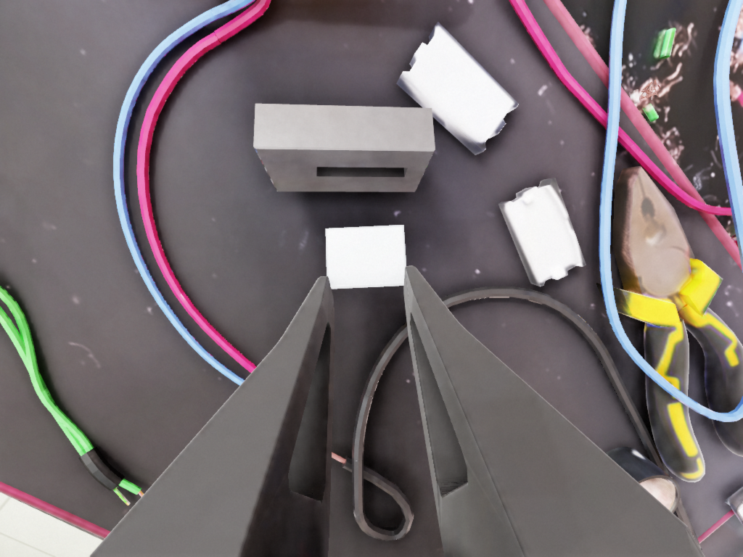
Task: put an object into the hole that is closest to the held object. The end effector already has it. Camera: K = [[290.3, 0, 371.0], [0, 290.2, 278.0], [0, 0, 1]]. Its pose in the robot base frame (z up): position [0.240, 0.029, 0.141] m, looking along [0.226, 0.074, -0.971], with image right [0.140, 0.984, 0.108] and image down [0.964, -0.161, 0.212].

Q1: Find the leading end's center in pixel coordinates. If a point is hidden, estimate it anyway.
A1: (364, 227)
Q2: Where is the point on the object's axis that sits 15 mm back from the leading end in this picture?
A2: (366, 269)
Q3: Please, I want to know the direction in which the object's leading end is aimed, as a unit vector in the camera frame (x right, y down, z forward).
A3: [-0.05, -0.99, 0.14]
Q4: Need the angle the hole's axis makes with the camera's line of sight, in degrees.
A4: 59.5
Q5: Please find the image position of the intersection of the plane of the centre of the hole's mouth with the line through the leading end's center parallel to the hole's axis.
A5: (363, 182)
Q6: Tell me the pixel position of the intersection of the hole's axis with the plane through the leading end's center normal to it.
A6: (362, 220)
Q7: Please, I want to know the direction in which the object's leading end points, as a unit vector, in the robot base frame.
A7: [-0.93, 0.12, -0.35]
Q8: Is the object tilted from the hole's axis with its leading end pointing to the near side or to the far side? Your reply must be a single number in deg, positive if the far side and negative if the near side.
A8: -2.1
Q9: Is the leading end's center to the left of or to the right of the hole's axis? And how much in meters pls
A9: 0.0005 m right
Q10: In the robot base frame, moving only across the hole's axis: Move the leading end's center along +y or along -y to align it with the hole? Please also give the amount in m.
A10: 0.0007 m -y
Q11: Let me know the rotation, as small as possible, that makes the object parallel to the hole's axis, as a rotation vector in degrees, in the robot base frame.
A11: [0, -2, -1]
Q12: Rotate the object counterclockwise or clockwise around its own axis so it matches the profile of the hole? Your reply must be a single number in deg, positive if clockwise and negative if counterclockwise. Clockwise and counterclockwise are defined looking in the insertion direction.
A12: +5.1
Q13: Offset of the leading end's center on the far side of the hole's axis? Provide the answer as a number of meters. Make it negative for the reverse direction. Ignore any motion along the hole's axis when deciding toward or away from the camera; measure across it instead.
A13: +0.0068
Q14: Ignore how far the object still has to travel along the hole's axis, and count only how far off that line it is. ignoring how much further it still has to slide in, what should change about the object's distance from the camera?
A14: make it closer
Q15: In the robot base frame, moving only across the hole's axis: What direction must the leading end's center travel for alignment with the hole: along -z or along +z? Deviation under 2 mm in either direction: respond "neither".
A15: +z
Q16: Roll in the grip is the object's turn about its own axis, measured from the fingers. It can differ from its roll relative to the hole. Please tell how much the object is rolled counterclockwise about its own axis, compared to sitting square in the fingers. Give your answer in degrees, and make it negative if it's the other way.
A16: +0.1
